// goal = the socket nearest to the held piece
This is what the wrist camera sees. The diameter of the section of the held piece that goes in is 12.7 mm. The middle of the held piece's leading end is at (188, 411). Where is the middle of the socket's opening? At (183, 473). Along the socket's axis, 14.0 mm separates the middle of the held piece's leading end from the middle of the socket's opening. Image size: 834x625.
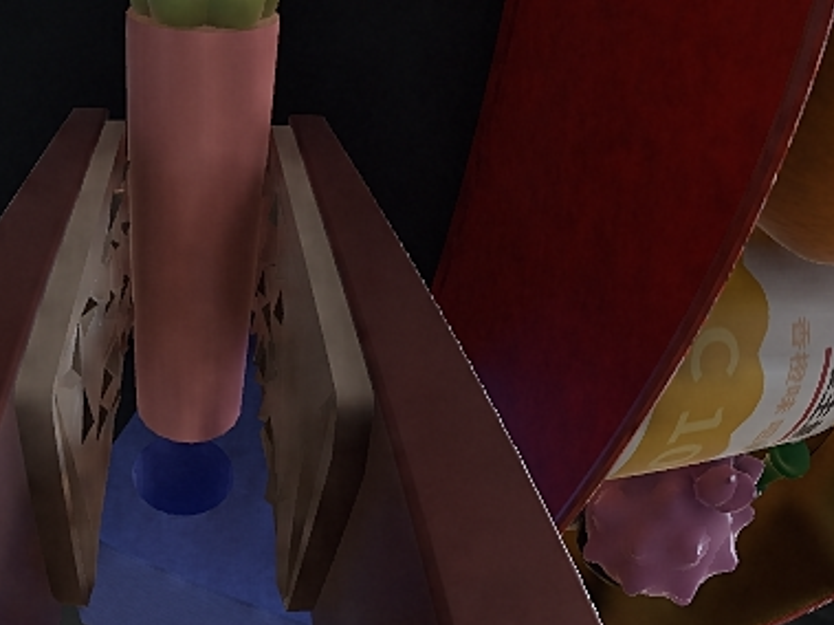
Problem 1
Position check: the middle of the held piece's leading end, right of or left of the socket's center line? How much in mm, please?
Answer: Right, 0.4 mm

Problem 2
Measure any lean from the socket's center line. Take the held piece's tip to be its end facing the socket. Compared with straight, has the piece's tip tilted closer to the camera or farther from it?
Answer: Closer to the camera.

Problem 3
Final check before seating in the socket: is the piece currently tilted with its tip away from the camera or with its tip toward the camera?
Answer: It is tilted with its tip 3° toward the camera.

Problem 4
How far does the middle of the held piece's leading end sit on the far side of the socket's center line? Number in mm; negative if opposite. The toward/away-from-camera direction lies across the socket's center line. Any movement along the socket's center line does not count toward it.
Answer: -0.5
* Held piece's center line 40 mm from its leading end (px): (199, 99)
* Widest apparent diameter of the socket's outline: 102 px
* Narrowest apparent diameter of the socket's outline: 81 px
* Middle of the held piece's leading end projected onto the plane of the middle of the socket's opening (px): (185, 476)
